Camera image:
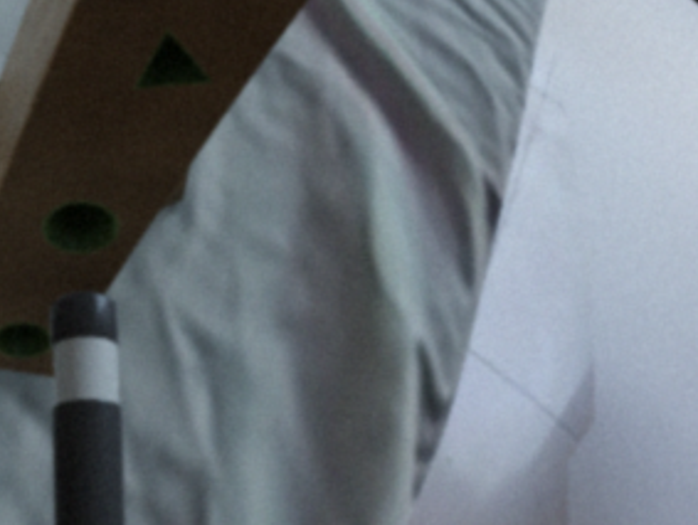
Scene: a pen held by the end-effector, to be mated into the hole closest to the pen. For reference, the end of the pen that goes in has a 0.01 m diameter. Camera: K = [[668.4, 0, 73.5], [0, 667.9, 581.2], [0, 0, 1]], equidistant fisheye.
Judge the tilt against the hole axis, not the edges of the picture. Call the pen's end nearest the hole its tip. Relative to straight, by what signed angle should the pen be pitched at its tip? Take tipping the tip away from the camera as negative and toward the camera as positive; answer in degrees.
-16°
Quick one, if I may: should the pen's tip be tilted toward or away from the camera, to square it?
Away
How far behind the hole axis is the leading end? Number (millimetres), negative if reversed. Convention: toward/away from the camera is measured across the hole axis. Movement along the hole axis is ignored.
0.6
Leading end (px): (83, 302)
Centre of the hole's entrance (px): (80, 228)
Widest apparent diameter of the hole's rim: 70 px
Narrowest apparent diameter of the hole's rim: 48 px
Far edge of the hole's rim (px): (81, 252)
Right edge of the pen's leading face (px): (117, 301)
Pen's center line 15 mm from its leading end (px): (86, 397)
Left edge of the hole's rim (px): (44, 229)
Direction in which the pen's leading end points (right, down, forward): [-0.02, -1.00, -0.01]
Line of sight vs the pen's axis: 67°
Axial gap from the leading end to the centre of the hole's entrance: 15.5 mm
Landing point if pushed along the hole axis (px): (81, 230)
